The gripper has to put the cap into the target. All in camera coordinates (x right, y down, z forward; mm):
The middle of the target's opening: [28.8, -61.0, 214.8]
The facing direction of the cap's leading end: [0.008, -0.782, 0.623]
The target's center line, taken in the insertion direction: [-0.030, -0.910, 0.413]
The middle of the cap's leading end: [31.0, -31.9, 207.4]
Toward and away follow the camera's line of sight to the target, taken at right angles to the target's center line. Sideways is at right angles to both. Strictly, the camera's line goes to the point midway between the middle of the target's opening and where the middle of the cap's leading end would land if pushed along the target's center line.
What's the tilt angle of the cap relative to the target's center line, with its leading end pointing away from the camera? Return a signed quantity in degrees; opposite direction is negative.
14
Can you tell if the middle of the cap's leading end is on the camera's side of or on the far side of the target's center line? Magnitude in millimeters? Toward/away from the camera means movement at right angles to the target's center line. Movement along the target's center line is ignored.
5 mm to the far side
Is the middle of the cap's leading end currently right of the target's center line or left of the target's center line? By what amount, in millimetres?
0 mm
